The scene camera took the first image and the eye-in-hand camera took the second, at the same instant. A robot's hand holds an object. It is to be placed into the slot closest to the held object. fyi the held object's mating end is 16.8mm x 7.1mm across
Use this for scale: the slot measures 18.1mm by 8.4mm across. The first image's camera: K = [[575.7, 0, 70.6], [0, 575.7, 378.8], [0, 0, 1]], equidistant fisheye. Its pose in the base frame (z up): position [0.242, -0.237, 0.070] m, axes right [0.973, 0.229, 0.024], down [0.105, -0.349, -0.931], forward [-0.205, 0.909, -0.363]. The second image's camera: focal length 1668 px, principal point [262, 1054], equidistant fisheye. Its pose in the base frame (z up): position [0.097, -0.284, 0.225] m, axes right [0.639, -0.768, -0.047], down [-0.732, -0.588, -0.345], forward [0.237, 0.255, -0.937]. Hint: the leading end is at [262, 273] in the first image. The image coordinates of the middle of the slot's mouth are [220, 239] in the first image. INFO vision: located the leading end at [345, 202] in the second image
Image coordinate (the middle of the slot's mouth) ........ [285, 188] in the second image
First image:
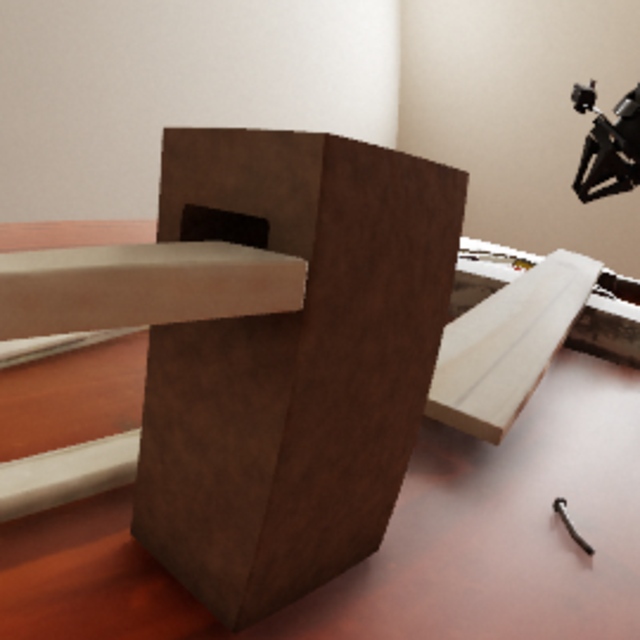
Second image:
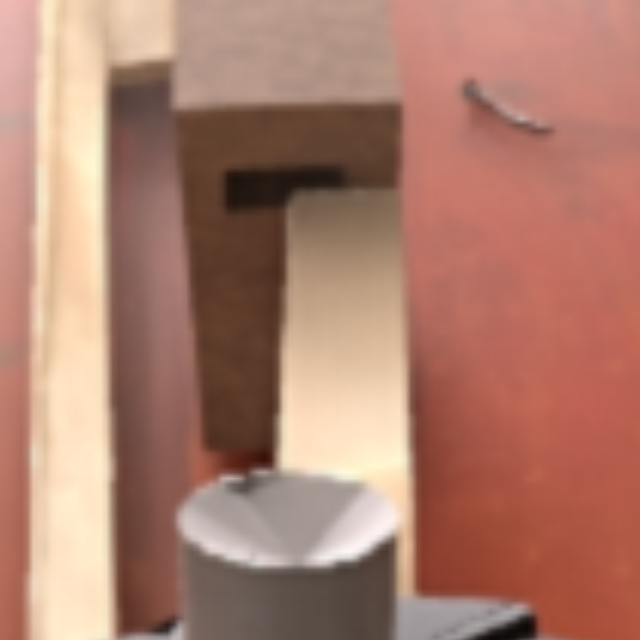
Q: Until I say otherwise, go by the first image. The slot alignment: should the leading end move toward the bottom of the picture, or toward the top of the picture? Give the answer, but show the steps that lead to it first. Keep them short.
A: Leading end at [262, 273], slot at [220, 239]
Gap along the axis ≈ 0.3 mm
Pushed straight in, it lands at [263, 273]
Its miss has a component of 34.6 px toward the bottom of the picture
Scale that way ≈ 7.39 px/mm
Offset = 34.6 / 7.39 = 4.7 mm
=> up
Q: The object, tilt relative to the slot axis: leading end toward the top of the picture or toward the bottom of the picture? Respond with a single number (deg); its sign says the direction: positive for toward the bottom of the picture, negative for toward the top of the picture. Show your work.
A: Leading end at [262, 273]
20 mm back along its center line: [129, 279]
If it were straight, that would be at [135, 281]
The difference has a component of 2.2 px toward the top of the picture
At about 9.07 px/mm, that's 2.2 / 9.07 = 0.2 mm
Its rear end leans asin(0.2 / 20) = 1° that way, so its leading end points toward the bottom of the picture
=> 1
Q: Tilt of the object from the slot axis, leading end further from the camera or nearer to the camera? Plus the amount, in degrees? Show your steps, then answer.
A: Leading end at [262, 273]
20 mm back along its center line: [129, 279]
If it were straight, that would be at [135, 281]
The difference has a component of 6.1 px further from the camera
At about 5.09 px/mm, that's 6.1 / 5.09 = 1.2 mm
Its rear end leans asin(1.2 / 20) = 3° that way, so its leading end points nearer to the camera
=> nearer, 3°
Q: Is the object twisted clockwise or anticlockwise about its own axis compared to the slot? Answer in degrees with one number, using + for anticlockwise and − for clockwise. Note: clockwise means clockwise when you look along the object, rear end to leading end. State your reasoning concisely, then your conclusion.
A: Across its leading end, its midline runs from [260, 297] to [264, 248]
Matched to the slot, that would run from [259, 297] to [265, 248]
So it's rolled about 2° anticlockwise
=> 2
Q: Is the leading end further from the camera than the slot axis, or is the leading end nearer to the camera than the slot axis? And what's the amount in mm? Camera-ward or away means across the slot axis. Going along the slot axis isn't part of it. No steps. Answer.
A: nearer, 8.1 mm
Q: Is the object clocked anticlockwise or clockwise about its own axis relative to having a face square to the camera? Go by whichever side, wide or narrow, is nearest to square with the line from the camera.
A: clockwise
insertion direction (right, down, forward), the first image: [0.88, -0.15, 0.45]
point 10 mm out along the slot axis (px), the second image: [287, 231]
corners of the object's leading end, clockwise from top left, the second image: [289, 187], [401, 186], [401, 217], [291, 218]
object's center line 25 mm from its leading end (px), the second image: [345, 316]
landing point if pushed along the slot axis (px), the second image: [345, 201]
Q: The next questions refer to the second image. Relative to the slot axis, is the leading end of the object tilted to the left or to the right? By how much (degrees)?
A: right, 4°
